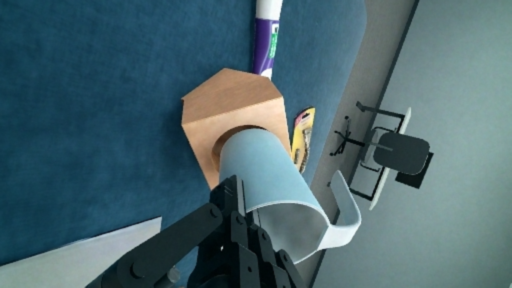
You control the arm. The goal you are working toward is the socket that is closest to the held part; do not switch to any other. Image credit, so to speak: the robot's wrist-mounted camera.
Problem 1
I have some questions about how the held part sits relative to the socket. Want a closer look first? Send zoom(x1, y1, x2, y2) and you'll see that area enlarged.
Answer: zoom(170, 70, 360, 260)
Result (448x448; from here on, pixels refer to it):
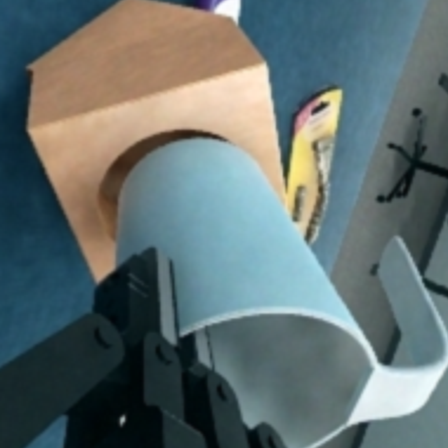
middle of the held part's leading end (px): x=192, y=199
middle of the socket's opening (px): x=178, y=199
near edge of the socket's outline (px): x=157, y=133
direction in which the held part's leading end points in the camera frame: [-0.17, -0.56, 0.81]
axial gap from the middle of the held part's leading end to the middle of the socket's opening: 2 mm
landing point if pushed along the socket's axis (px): x=192, y=197
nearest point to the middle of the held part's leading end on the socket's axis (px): x=179, y=202
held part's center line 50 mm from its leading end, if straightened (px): x=217, y=278

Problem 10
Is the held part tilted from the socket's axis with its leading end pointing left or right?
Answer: right

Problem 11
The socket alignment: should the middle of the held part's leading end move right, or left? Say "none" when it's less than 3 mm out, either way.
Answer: left

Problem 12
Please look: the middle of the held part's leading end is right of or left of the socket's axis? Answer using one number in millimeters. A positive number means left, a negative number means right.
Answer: -6
